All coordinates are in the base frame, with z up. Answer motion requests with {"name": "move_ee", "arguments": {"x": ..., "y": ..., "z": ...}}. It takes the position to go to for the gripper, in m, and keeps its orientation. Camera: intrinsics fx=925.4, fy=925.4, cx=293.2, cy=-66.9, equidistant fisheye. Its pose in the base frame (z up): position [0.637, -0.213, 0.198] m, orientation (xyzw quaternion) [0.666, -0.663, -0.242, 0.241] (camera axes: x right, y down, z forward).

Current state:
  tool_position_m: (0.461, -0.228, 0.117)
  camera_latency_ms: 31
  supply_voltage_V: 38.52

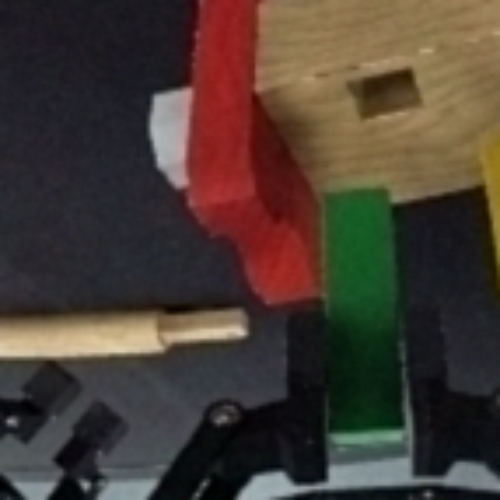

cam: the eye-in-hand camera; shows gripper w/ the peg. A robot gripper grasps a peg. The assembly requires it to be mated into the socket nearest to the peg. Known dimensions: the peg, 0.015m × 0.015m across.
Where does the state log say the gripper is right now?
(0.461, -0.228, 0.117)
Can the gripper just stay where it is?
{"name": "move_ee", "arguments": {"x": 0.461, "y": -0.228, "z": 0.117}}
